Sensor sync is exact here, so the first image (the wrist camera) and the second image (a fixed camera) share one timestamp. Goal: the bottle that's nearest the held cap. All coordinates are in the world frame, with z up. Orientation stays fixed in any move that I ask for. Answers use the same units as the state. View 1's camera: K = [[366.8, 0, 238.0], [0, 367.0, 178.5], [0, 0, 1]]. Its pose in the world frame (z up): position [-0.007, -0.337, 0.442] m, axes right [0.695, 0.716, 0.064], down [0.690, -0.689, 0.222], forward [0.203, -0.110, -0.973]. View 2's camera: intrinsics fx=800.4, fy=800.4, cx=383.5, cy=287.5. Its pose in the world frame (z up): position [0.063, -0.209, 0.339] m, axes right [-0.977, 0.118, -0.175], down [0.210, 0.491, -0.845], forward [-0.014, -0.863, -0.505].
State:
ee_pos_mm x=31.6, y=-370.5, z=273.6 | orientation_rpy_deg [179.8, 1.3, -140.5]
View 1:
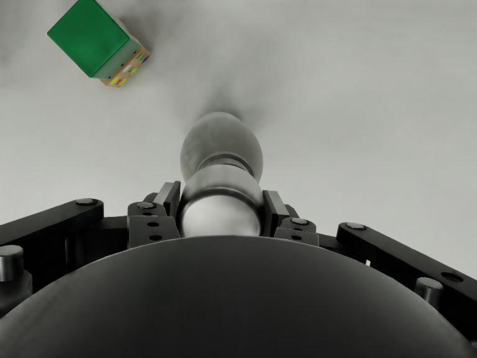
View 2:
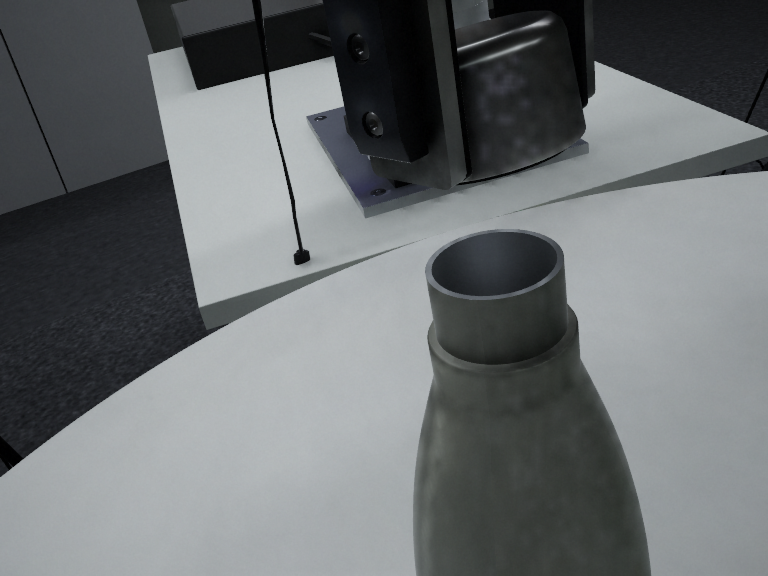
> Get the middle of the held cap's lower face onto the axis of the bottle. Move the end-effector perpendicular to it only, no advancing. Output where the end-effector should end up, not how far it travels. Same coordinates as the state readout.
x=34.9, y=-370.3, z=273.6
